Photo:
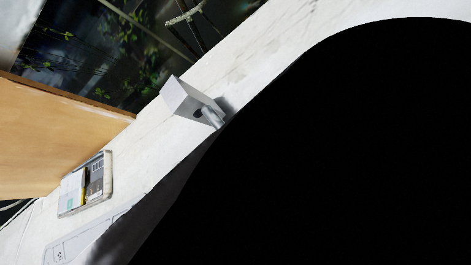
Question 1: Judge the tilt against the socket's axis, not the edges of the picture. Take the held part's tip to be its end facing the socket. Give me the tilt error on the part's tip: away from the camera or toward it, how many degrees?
Toward the camera, 14°

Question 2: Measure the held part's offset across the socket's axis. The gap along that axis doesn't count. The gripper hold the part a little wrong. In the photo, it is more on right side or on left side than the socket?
Right side

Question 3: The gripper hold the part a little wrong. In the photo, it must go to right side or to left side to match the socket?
Left side

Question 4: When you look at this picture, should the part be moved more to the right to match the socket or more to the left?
left

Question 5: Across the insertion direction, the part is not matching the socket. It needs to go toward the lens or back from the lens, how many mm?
Back from the lens, 8 mm.
